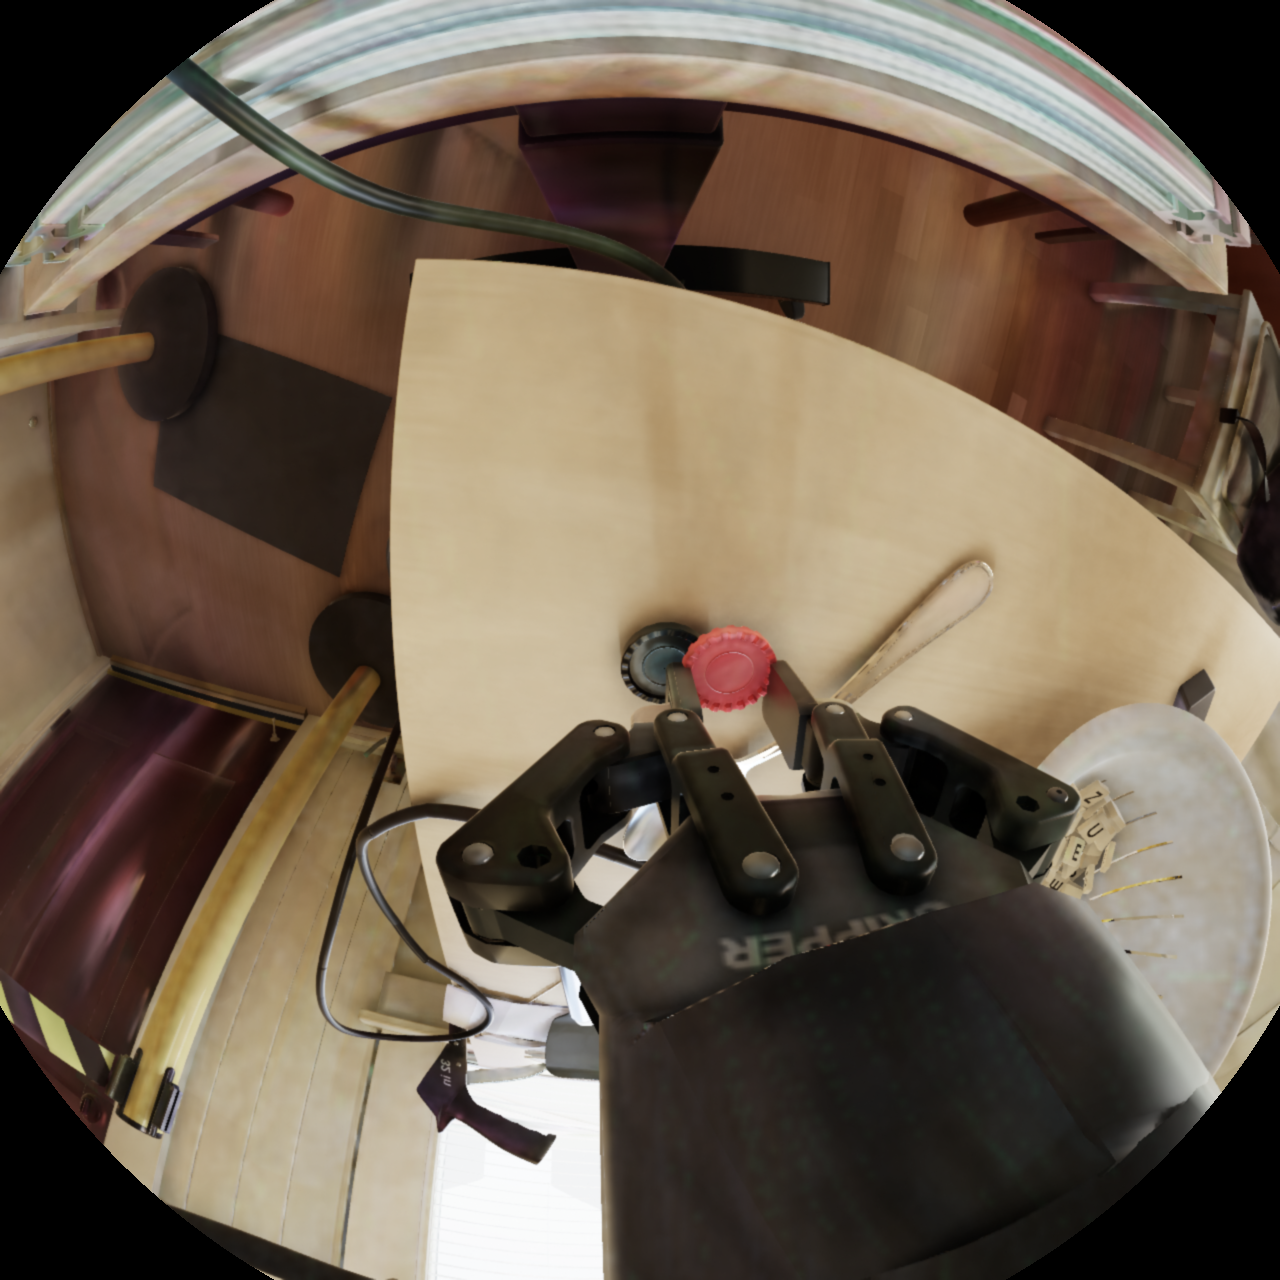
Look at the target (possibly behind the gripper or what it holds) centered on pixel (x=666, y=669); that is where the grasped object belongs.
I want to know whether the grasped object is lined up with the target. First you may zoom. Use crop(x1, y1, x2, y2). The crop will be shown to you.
crop(430, 430, 800, 800)
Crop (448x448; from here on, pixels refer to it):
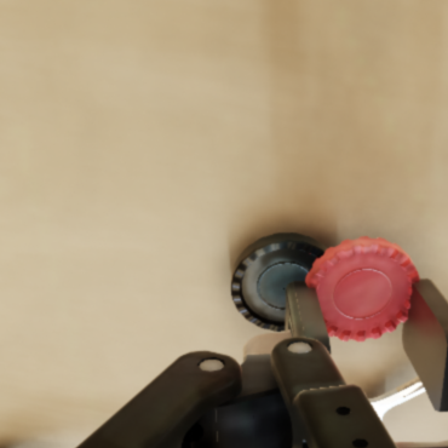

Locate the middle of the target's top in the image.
(286, 289)

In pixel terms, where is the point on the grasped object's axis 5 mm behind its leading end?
(364, 296)

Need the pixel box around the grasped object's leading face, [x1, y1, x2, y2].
[303, 235, 415, 331]

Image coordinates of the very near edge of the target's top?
(273, 242)

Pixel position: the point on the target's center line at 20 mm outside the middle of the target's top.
(292, 332)

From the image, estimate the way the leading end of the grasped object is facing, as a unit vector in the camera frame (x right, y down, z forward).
[-0.05, -0.51, 0.86]

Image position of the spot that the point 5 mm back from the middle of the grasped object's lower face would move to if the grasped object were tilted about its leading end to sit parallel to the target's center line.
(363, 296)

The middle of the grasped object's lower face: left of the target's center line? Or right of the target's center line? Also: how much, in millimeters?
20.7 mm right

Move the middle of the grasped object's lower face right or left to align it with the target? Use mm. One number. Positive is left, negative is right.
20.7
